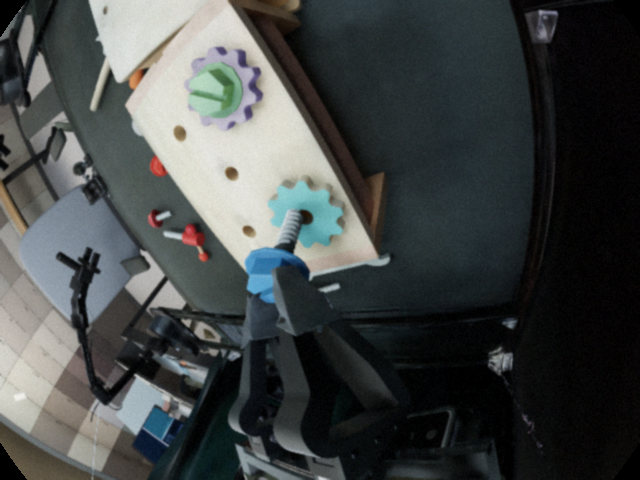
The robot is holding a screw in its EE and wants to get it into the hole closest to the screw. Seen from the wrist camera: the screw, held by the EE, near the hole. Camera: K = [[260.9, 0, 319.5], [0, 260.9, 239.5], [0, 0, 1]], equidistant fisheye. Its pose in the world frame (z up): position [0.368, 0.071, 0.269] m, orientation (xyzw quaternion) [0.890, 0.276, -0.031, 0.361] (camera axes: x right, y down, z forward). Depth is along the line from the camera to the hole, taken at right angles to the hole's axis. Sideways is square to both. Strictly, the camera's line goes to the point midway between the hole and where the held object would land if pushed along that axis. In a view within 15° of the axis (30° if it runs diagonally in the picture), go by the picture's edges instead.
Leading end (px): x=294, y=214
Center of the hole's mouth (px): x=304, y=217
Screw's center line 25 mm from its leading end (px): x=285, y=242
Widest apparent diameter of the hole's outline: 18 px
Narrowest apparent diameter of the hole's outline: 14 px
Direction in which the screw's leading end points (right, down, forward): [0.14, -0.70, 0.70]
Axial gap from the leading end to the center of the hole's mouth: 4.3 mm
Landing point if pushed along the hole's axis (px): x=296, y=211

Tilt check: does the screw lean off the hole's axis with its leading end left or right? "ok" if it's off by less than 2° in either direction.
Left

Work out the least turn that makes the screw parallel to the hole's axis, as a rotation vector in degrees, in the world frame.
[-1, -8, 0]

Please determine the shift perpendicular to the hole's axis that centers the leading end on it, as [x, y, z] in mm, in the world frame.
[6.6, -1.1, 0.0]

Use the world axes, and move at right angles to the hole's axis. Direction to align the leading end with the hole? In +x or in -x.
+x

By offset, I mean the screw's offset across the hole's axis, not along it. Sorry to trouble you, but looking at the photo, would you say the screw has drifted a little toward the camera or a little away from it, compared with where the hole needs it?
toward

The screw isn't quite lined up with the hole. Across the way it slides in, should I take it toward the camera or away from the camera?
away

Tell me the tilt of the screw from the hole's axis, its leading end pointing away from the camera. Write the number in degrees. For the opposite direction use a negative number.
-1
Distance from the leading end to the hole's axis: 6.7 mm
